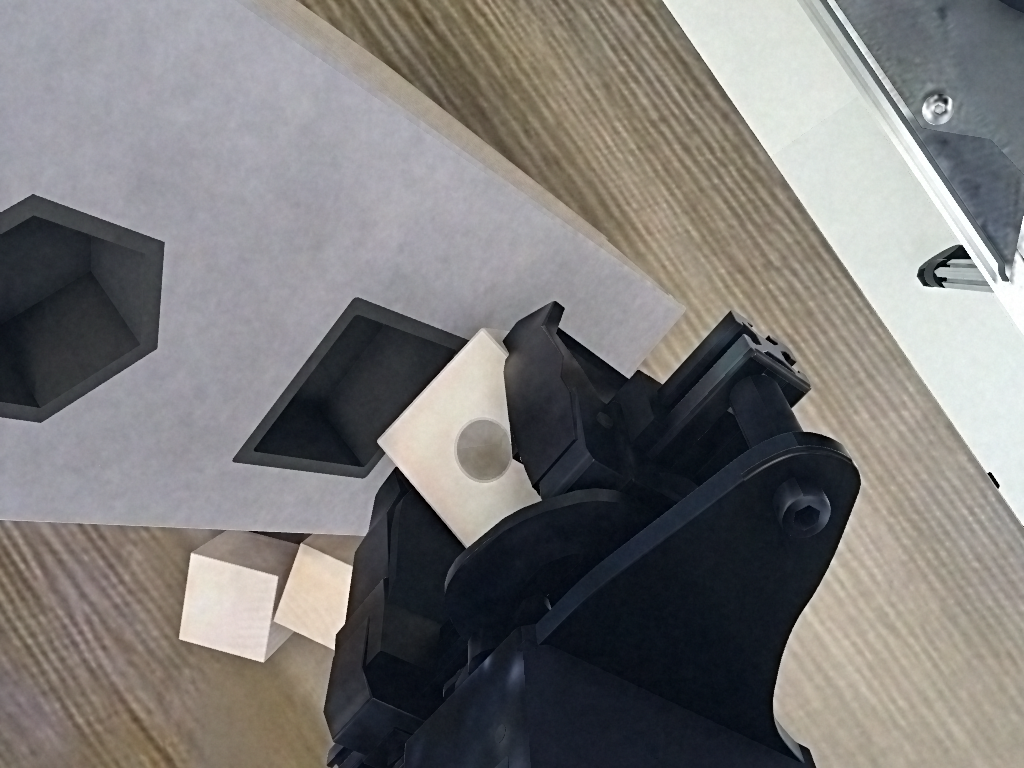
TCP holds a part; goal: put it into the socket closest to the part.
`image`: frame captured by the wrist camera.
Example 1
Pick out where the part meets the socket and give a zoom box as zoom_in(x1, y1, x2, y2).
zoom_in(180, 90, 760, 670)
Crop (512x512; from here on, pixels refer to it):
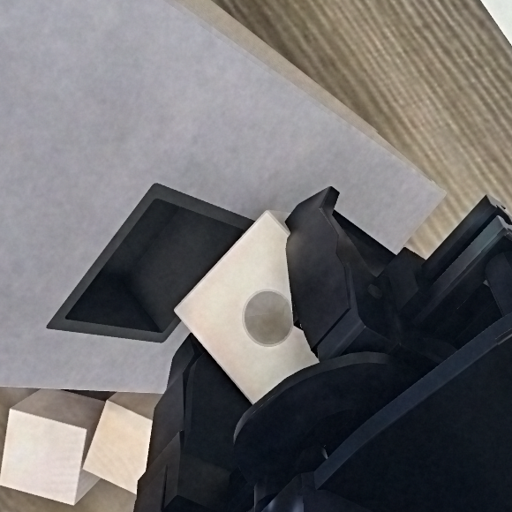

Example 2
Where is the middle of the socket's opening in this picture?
(159, 271)

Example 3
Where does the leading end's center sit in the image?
(250, 259)

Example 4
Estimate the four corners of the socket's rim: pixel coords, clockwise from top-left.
(155, 197), (245, 229), (162, 333), (63, 318)

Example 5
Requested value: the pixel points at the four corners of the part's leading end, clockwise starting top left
(264, 205), (321, 214), (239, 303), (171, 310)

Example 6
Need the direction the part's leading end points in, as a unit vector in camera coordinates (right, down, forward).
[-0.64, -0.71, 0.29]

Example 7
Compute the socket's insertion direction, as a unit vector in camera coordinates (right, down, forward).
[-0.61, -0.63, 0.48]

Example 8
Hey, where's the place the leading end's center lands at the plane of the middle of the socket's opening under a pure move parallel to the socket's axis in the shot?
(218, 225)

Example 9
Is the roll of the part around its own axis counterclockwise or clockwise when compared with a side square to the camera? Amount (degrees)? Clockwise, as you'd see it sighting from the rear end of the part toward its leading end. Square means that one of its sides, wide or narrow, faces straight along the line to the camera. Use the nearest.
20° counterclockwise

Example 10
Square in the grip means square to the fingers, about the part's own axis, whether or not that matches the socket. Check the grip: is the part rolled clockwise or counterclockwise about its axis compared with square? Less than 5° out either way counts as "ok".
clockwise

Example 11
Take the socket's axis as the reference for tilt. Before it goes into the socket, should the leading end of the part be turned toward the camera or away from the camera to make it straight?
away

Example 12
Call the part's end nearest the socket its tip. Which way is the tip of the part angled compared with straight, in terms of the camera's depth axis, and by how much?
Toward the camera, 12°

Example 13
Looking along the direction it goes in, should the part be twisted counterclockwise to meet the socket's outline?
No.

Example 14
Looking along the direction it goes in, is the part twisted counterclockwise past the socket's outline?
Yes.
